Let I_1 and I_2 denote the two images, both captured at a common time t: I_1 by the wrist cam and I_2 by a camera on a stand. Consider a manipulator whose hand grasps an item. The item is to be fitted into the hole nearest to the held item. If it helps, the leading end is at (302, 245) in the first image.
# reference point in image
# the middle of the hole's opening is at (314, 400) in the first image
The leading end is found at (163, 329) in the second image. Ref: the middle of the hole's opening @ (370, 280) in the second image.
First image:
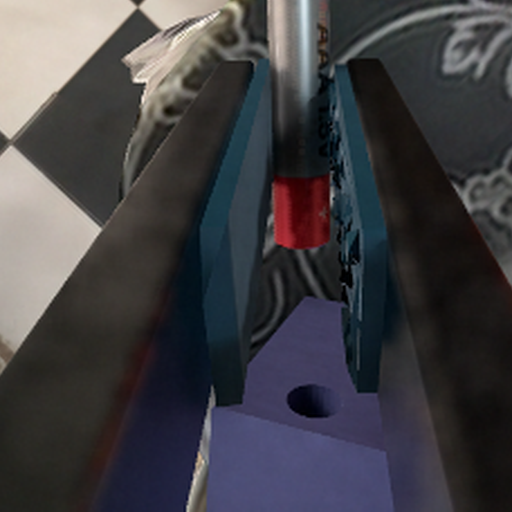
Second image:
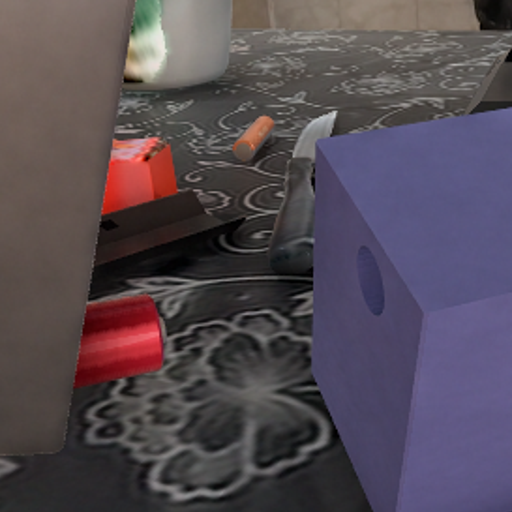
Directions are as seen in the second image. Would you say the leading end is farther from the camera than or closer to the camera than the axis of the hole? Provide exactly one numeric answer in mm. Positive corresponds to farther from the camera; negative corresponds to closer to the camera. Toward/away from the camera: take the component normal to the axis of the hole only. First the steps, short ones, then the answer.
The second image: leading end at (163, 329), hole at (370, 280)
The first image: leading end at (302, 245), hole at (314, 400)
Let g be the gap along the axis, d the offset away from the second image's camera, and s the offset downward in the second image
s ≈ 0.3 mm
In the second image it looks 28.2 mm out along the axis: 0.95 g + 0.31 d = 28.2
In the first image it looks -4.3 mm across the axis (right is positive): 0.86 d - 0.51 s = -4.3
Solving: g = 31.3 mm, d = -4.8 mm
=> -4.8

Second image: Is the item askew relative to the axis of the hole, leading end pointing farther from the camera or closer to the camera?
farther

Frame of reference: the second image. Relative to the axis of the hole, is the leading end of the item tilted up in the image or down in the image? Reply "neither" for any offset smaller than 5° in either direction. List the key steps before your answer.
Leading end at (163, 329)
10 mm back along its center line: (85, 345)
If it were straight, that would be at (85, 347)
The difference has a component of 2.4 px up in the image
At about 7.82 px/mm, that's 2.4 / 7.82 = 0.3 mm
Its back end leans asin(0.3 / 10) = 2° that way, so its leading end points down in the image
=> neither
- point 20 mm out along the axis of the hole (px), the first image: (321, 301)
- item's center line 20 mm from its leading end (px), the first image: (300, 137)
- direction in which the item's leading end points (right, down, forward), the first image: [0.01, 0.98, 0.19]
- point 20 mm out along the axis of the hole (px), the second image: (240, 310)
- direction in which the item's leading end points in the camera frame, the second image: [0.90, -0.14, 0.41]
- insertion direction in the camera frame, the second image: [0.93, -0.19, 0.31]
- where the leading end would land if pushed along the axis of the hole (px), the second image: (380, 280)
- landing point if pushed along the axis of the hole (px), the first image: (291, 405)

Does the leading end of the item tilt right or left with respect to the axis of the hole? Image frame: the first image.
right

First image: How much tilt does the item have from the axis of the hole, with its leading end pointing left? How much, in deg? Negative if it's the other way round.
-4

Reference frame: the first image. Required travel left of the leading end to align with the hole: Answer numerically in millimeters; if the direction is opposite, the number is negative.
-4.3
